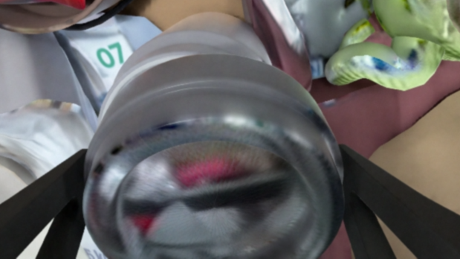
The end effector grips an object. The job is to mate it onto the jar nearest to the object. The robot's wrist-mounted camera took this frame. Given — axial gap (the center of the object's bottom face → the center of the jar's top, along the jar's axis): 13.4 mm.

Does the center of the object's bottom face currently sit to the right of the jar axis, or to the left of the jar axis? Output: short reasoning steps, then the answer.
Leading end at [213, 152], jar at [187, 143]
Gap along the axis ≈ 13.4 mm
Pushed straight on, it lands at [216, 135]
Its miss has a component of 26.8 px to the right
Scale that way ≈ 2.35 px/mm
Offset = 26.8 / 2.35 = 11.4 mm
Answer: right
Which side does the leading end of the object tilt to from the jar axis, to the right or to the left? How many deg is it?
8 degrees left
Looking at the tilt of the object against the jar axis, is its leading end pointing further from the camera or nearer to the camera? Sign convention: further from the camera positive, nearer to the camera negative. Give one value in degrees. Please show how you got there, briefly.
If it were straight, the object would be seen about 32° from end-on
It's seen about 44° from end-on
Its back end leans 44 - 32 = 12° further from the camera, so its leading end points nearer to the camera
Answer: -12
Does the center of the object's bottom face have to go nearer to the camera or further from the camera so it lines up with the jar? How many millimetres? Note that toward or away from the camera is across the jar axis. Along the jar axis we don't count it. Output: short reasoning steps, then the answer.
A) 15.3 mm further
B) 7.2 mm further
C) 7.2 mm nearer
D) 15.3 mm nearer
Leading end at [213, 152], jar at [187, 143]
Gap along the axis ≈ 13.4 mm
Pushed straight on, it lands at [216, 135]
Its miss has a component of 15.4 px nearer to the camera
Scale that way ≈ 2.13 px/mm
Offset = 15.4 / 2.13 = 7.2 mm
Answer: B
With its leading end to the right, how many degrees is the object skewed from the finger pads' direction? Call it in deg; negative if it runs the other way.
0
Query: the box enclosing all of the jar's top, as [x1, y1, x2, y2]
[95, 51, 282, 224]
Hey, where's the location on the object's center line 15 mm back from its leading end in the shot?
[214, 186]
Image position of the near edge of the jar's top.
[208, 54]
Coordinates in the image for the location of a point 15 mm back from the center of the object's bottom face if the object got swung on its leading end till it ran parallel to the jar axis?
[209, 177]
